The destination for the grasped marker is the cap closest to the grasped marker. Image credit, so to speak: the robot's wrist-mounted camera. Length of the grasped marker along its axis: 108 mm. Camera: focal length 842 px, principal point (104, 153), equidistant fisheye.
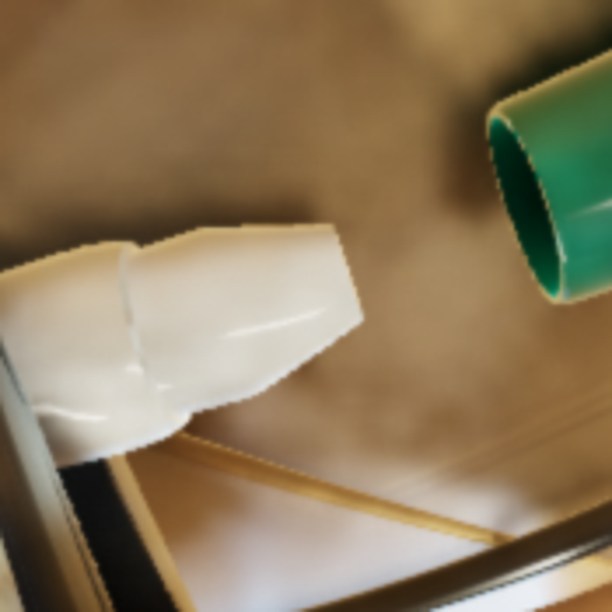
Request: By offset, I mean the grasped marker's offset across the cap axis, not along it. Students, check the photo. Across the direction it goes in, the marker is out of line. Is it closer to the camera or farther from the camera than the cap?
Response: Farther

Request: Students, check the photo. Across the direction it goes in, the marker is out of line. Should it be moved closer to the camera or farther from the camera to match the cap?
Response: Closer

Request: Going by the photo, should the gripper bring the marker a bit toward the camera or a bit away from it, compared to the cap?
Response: A bit toward the camera, 3 mm.
